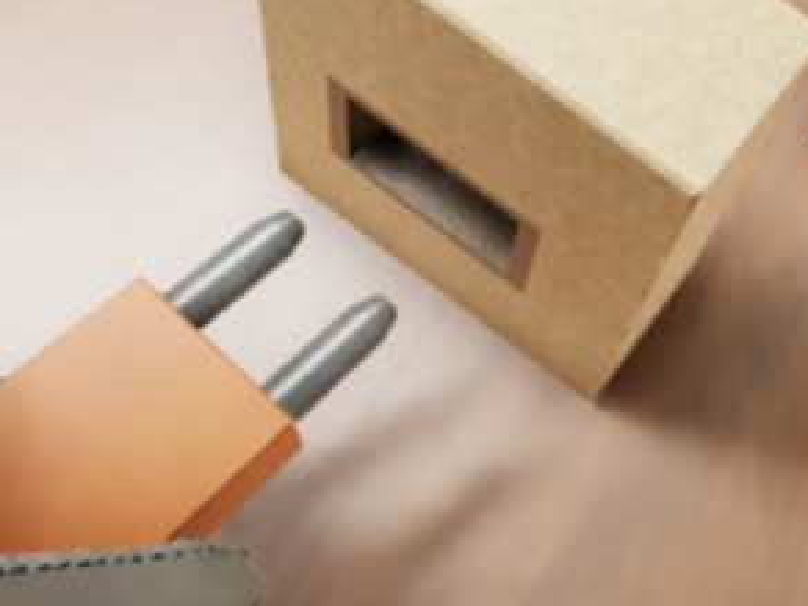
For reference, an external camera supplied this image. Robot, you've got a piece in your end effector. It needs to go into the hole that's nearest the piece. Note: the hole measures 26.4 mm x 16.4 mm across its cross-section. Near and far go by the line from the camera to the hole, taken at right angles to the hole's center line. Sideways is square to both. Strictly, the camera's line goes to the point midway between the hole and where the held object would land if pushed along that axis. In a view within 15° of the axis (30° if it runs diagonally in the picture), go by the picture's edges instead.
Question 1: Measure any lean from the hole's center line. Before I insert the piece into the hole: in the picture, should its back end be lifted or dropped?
Dropped

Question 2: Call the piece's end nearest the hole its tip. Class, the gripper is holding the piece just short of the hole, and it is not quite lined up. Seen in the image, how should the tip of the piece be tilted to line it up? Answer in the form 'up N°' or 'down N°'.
up 3°

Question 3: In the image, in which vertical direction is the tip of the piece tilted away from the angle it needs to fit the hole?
Down

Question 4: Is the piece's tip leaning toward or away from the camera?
It's leaning toward the camera.

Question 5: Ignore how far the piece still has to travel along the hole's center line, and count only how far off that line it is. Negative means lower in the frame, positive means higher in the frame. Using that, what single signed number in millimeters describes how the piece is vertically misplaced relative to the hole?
+1 mm

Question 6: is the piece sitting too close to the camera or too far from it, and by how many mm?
too close to the camera, 5 mm

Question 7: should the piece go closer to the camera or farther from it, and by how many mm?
farther from the camera, 5 mm
